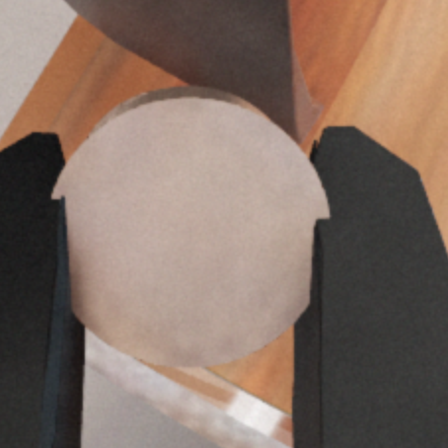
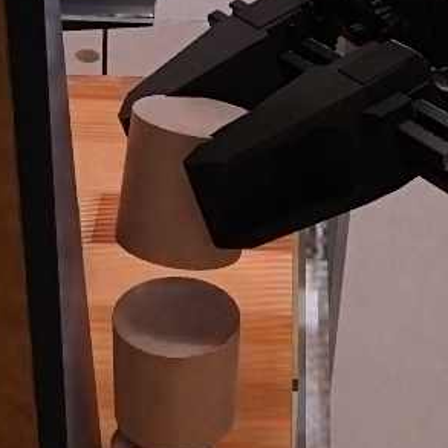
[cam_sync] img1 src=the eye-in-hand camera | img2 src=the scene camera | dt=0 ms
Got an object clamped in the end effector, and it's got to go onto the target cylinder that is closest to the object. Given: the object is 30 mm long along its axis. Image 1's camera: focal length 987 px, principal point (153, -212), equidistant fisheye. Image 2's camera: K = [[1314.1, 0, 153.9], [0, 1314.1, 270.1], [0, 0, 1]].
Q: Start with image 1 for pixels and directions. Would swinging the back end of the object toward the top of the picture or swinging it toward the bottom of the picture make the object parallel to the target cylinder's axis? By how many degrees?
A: 13° up
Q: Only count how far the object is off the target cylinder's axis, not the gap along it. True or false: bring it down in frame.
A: False
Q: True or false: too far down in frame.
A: True
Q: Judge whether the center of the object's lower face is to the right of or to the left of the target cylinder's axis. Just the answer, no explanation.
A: Right
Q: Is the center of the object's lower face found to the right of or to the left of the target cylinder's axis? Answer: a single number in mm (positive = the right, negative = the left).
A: 5
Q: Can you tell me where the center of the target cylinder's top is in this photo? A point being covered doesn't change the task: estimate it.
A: (169, 184)
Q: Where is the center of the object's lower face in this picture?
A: (188, 193)
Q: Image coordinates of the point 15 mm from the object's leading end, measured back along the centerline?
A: (188, 212)
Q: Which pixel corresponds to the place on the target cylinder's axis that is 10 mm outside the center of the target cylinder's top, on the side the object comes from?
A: (158, 178)
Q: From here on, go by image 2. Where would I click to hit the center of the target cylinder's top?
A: (176, 314)
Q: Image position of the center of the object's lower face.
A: (178, 243)
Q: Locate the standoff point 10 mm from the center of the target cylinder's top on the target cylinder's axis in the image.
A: (177, 279)
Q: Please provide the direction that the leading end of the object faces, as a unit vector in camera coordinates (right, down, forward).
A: [-0.14, 0.90, 0.41]
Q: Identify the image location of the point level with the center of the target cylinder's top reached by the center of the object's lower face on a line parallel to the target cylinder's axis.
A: (177, 299)
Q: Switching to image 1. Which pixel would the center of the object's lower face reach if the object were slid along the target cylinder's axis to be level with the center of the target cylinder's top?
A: (203, 201)
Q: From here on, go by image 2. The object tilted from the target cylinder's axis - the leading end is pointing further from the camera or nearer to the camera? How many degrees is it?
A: 13° nearer
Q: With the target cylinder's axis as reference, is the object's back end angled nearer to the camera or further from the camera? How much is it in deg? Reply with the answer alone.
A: 13° further
